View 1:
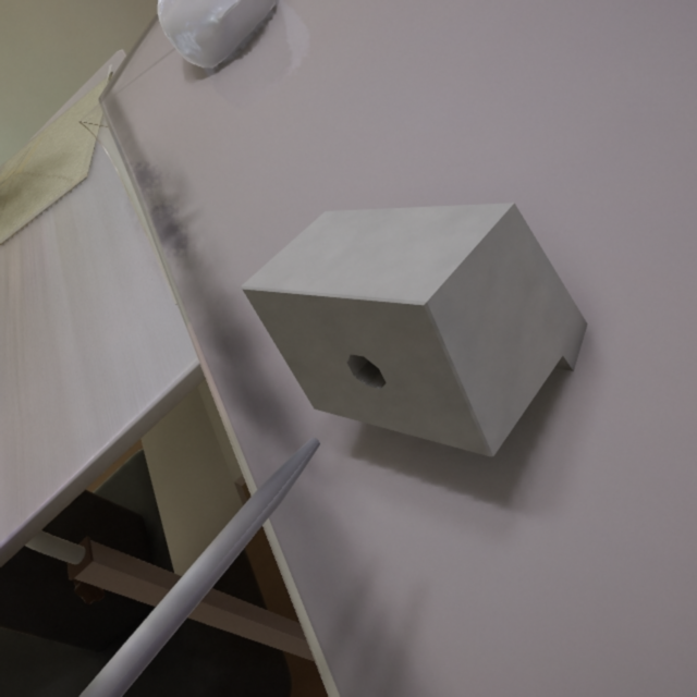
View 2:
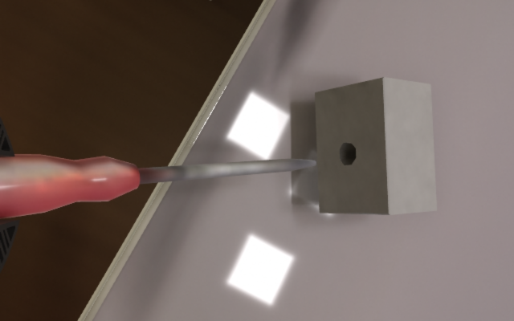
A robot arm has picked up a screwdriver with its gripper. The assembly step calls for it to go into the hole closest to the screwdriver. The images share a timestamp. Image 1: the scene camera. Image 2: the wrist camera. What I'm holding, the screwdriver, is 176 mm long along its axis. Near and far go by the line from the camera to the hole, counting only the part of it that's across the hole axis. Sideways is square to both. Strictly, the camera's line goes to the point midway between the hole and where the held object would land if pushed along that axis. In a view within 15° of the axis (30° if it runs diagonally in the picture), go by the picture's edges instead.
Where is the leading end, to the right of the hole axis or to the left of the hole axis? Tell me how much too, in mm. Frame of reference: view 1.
right, 1.8 mm

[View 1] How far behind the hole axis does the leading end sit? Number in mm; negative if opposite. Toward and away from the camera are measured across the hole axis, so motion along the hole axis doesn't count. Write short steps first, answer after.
View 1: leading end at (316, 440), hole at (366, 372)
View 2: leading end at (314, 162), hole at (347, 153)
Let g be the gap along the axis, d the offset away from view 1's camera, and s the offset to the right in view 1
s ≈ 1.8 mm
In view 1 it looks 19.8 mm out along the axis: 0.88 g + 0.47 d = 19.8
In view 2 it looks 4.7 mm across the axis (down is positive): -0.72 d + 0.69 s = 4.7
Solving: g = 25.1 mm, d = -4.8 mm
=> -4.8

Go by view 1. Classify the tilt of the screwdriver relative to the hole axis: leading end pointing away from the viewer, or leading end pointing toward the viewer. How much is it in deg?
away, 3 deg

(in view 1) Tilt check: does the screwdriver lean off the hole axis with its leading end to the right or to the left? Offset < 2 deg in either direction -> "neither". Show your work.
Leading end at (316, 440)
50 mm back along its center line: (168, 619)
If it were straight, that would be at (163, 616)
The difference has a component of 6.3 px to the right
At about 5.01 px/mm, that's 6.3 / 5.01 = 1.3 mm
Its back end leans asin(1.3 / 50) = 1° that way, so its leading end points to the left
=> neither
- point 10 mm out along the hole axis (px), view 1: (343, 398)
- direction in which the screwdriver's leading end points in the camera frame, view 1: [0.56, -0.64, 0.53]
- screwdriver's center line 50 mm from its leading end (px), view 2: (232, 169)
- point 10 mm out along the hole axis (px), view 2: (333, 153)
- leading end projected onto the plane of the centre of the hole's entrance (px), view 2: (349, 162)
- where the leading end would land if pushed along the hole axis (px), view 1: (377, 370)

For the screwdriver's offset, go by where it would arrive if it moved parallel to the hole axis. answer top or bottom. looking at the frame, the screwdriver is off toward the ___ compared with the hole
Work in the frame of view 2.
bottom

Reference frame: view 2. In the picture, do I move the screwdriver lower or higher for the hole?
Move it higher in the picture.
